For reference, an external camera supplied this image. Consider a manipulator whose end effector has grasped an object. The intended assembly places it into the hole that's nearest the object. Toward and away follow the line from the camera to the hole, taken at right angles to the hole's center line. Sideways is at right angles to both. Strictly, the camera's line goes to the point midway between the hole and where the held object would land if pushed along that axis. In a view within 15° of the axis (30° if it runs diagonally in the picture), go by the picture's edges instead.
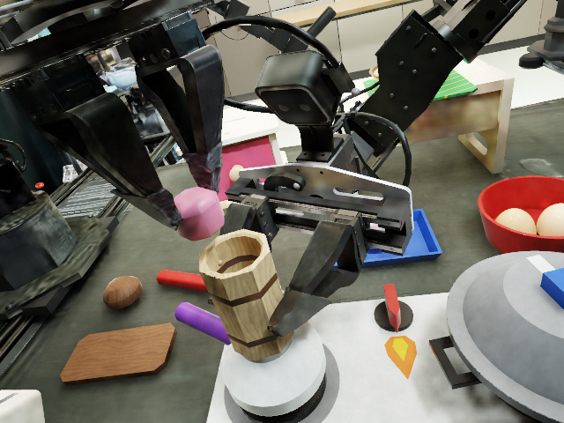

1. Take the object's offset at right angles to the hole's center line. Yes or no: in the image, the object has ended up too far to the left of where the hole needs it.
Yes
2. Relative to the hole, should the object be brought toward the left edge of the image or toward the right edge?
It should be brought toward the right edge.
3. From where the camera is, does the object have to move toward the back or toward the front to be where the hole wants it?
front
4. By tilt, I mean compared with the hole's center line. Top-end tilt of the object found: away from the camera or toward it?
The top end is tilted 4.1° toward the camera.
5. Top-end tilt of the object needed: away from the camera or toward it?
The top end needs tilting 4.1° away from the camera.
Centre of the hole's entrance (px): [233, 252]
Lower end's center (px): [204, 229]
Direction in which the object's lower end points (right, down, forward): [0.21, 0.78, 0.59]
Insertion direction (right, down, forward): [0.21, 0.82, 0.53]
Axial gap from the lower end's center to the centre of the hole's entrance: 12.7 mm
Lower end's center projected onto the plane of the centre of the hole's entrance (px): [211, 246]
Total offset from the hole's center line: 18.4 mm
